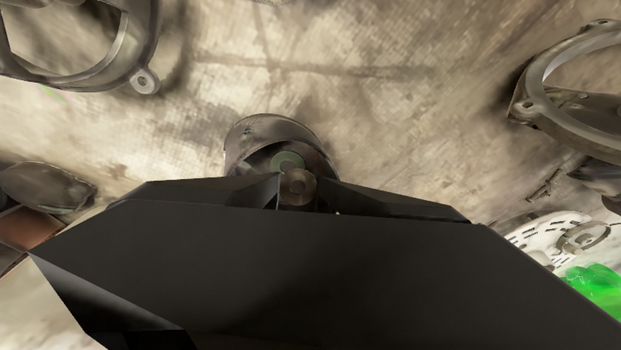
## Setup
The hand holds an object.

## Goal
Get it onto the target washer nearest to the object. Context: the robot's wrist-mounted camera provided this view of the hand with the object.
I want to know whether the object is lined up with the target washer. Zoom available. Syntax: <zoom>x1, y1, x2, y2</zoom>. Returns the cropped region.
<zoom>240, 120, 350, 230</zoom>
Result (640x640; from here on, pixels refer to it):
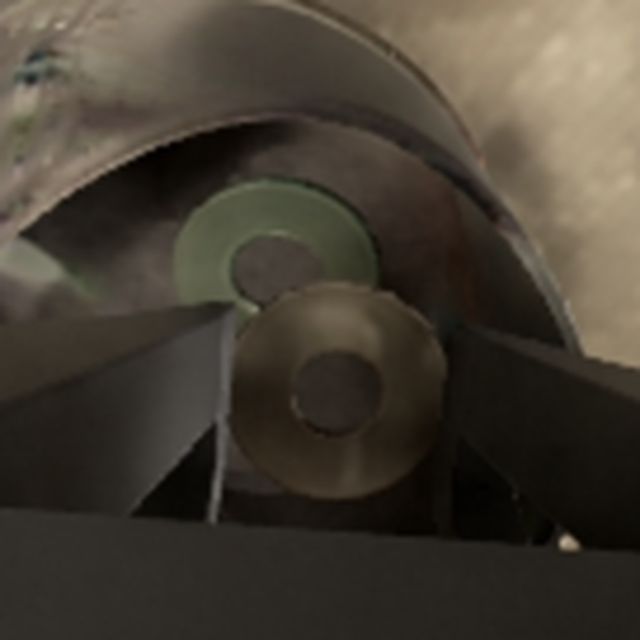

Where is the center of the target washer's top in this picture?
(278, 275)

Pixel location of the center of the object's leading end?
(337, 388)

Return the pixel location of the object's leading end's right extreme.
(448, 391)

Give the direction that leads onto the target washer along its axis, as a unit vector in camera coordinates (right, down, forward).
[-0.06, -0.55, 0.83]

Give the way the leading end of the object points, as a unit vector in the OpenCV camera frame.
[-0.08, -0.24, 0.97]

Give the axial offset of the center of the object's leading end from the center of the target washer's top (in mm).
26.6

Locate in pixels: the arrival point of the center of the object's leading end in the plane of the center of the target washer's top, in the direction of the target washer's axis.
(335, 260)

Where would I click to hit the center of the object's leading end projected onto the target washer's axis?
(269, 406)

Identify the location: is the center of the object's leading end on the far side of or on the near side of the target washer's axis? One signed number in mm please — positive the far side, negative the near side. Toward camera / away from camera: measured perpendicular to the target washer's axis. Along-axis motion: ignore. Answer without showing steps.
-2.5

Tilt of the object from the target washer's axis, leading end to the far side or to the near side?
Far side

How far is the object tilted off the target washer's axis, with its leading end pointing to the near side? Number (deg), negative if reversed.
-19.7

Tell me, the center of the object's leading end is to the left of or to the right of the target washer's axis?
Right

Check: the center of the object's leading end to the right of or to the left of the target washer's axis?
Right

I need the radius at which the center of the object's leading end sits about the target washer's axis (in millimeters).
7.5
